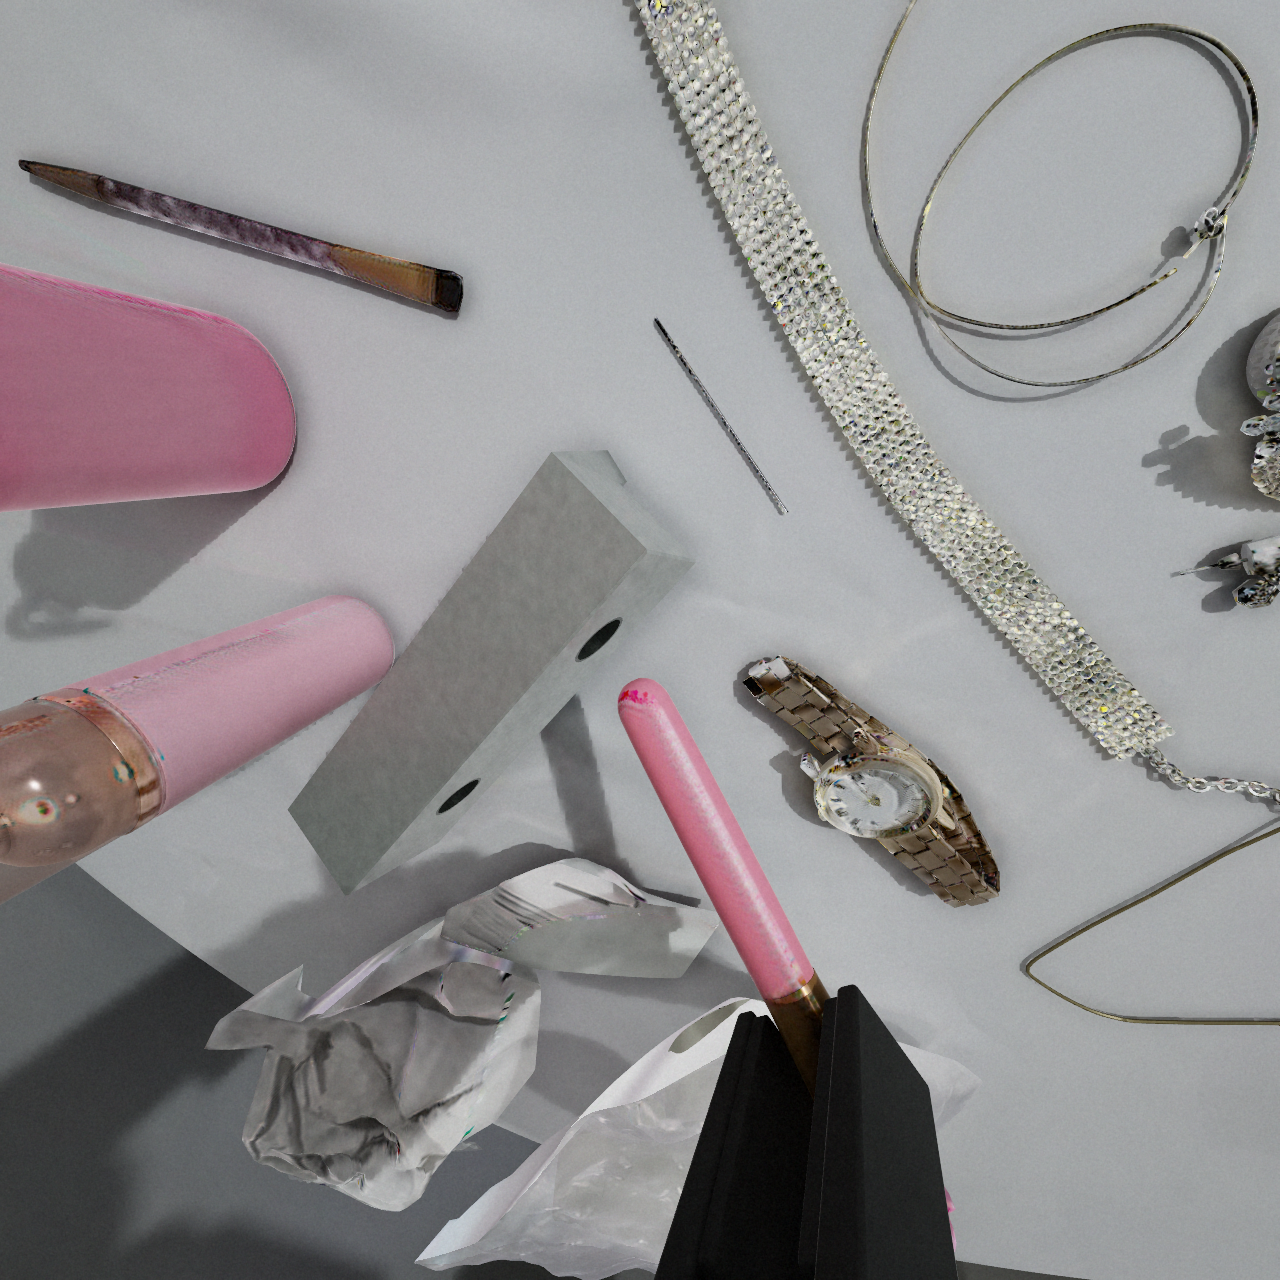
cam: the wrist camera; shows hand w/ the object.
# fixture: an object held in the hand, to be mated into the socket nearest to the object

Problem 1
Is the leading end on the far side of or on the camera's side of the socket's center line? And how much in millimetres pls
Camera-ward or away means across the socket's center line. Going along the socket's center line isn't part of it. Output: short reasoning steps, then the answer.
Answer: Leading end at [630, 681], socket at [599, 640]
Gap along the axis ≈ 13.1 mm
Pushed straight in, it lands at [594, 641]
Its miss has a component of 1.9 px towards the camera
Scale that way ≈ 1.1 px/mm
Offset = 1.9 / 1.1 = 1.7 mm
Final answer: 1.7 mm to the camera's side
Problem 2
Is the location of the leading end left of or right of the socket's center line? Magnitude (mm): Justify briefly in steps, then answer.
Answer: Leading end at [630, 681], socket at [599, 640]
Gap along the axis ≈ 13.1 mm
Pushed straight in, it lands at [594, 641]
Its miss has a component of 4.0 px left
Scale that way ≈ 4.15 px/mm
Offset = 4.0 / 4.15 = 1.0 mm
Final answer: 1.0 mm left
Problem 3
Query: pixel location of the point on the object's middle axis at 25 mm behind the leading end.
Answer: [682, 778]
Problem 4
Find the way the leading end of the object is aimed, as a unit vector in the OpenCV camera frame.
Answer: [-0.47, -0.85, 0.24]
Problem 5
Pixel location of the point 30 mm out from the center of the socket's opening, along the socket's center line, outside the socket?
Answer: [683, 733]
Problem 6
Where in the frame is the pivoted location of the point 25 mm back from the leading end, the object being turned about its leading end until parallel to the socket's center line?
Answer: [704, 762]
